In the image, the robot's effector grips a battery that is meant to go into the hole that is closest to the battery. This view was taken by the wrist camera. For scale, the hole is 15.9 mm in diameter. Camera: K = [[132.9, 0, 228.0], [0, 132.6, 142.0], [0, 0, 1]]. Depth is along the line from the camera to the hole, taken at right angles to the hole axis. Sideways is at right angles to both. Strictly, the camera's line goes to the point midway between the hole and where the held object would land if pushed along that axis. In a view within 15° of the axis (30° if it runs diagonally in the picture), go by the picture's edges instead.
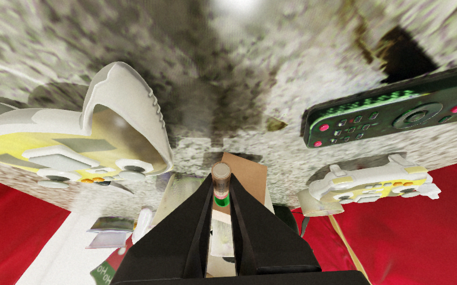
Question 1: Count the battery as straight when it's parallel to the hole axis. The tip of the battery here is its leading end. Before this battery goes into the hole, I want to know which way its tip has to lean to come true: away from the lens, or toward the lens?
Toward the lens

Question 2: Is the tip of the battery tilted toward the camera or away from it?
away

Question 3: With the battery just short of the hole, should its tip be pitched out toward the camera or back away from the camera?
Out toward the camera

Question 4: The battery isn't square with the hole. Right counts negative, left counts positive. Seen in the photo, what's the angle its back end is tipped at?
8°

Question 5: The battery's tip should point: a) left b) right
a

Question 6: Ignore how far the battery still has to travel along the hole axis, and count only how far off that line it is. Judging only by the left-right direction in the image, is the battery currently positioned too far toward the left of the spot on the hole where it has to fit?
Yes

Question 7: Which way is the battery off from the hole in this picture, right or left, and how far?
Left, 4.0 mm
